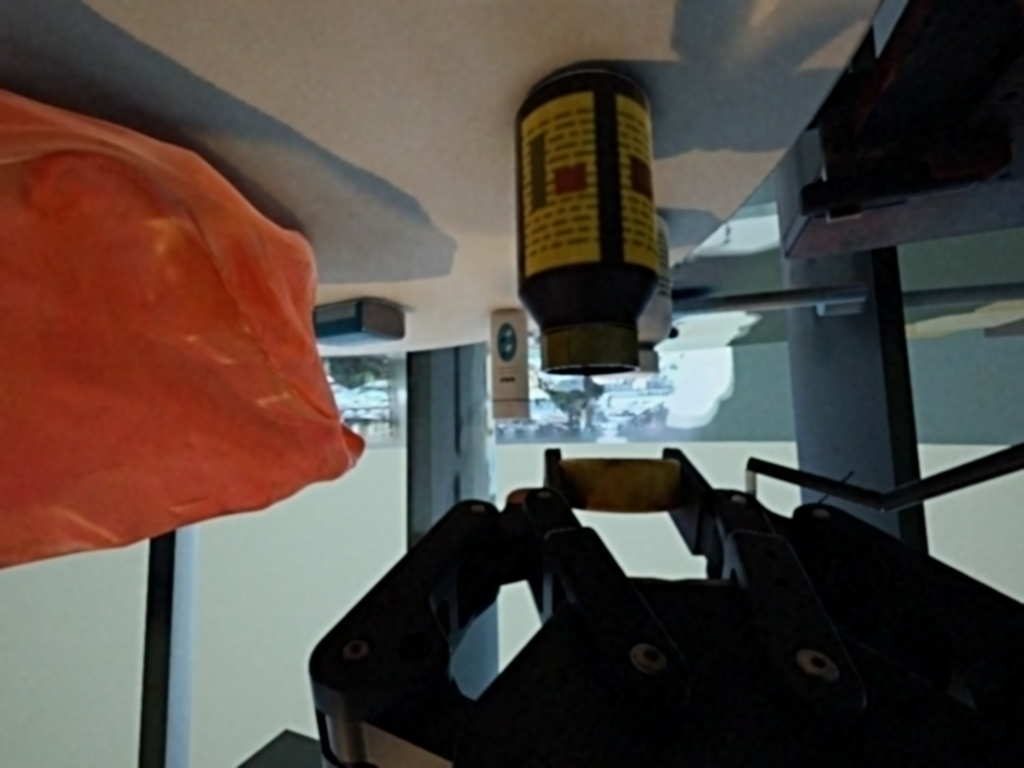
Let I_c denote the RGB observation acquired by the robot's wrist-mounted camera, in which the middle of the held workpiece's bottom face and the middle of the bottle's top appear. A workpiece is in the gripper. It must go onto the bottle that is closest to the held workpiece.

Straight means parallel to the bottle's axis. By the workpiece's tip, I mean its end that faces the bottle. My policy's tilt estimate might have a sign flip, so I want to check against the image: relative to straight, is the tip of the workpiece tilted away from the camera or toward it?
The tip is tilted away from the camera.
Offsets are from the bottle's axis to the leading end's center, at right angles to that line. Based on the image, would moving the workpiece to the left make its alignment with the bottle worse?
No
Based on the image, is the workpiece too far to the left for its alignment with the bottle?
No
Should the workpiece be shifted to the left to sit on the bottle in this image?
Yes
